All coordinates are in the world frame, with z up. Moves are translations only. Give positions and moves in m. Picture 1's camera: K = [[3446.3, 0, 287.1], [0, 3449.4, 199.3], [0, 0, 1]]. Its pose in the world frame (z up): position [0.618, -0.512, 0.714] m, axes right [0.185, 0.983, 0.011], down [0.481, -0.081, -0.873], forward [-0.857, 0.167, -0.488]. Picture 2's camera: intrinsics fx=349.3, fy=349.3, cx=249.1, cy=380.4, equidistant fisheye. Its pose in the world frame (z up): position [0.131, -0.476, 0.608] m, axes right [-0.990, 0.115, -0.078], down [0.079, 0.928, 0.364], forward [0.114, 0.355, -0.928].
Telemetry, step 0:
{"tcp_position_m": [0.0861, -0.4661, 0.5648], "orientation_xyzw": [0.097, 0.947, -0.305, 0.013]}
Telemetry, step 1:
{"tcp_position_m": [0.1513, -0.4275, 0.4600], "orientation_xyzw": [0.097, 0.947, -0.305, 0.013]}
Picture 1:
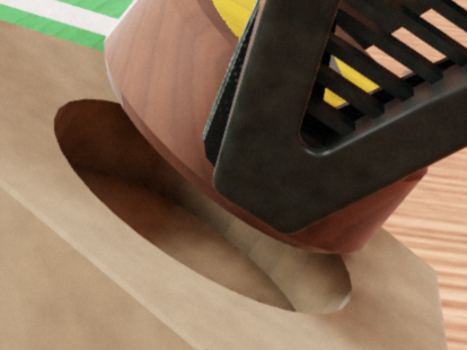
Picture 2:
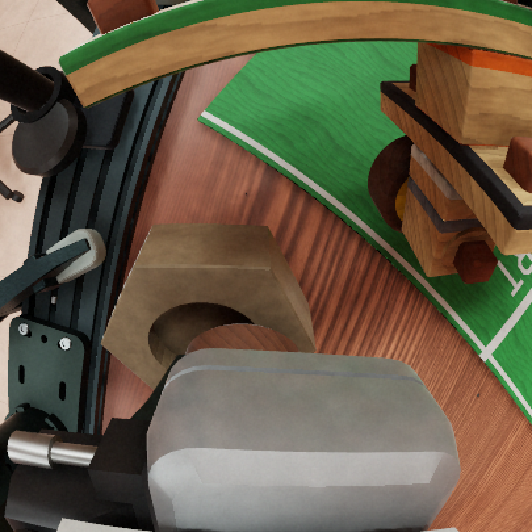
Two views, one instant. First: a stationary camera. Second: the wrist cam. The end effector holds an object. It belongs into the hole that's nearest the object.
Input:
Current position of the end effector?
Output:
[0.1513, -0.4275, 0.4600]
